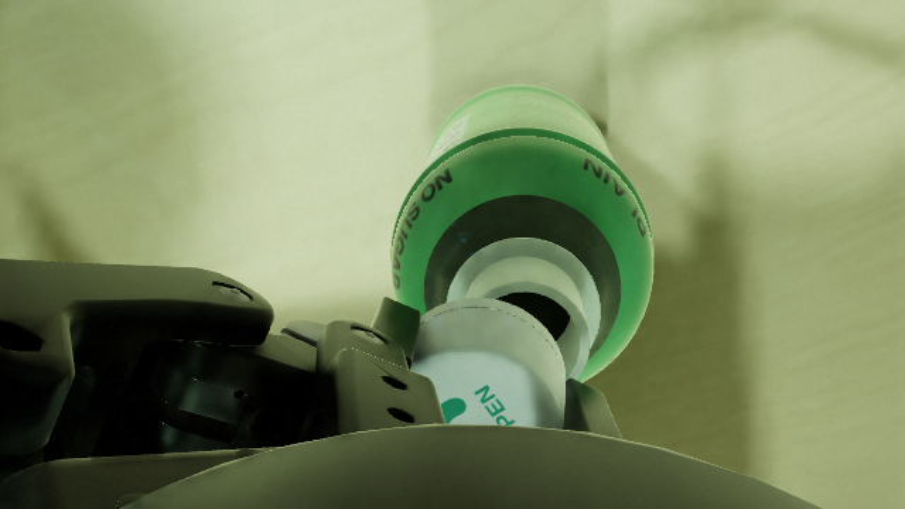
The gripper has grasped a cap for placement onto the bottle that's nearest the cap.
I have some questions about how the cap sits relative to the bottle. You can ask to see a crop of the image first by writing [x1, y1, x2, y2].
[300, 179, 630, 509]
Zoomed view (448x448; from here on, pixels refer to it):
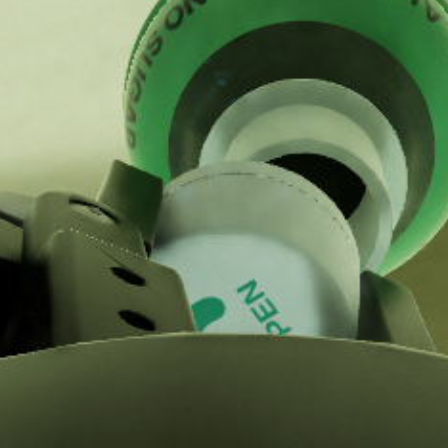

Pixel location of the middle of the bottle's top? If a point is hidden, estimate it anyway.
(303, 225)

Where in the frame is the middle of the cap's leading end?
(242, 268)

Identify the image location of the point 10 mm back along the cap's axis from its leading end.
(237, 303)

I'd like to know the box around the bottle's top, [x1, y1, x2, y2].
[214, 139, 392, 308]

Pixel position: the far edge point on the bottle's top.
(301, 309)

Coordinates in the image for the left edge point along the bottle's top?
(213, 222)

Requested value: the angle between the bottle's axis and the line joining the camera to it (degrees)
19.3°

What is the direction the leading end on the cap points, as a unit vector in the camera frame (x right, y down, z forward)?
[0.10, -0.32, 0.94]

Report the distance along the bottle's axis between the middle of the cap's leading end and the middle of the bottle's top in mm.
13.5 mm

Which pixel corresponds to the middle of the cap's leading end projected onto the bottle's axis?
(304, 259)

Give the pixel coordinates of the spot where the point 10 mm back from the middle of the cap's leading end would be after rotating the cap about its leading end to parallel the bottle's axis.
(240, 297)

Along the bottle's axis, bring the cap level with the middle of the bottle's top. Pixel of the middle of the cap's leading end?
(245, 233)

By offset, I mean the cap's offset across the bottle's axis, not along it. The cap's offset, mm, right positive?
-8.1 mm

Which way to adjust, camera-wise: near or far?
Near.

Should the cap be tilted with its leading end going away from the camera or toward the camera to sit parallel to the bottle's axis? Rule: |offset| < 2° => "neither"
away
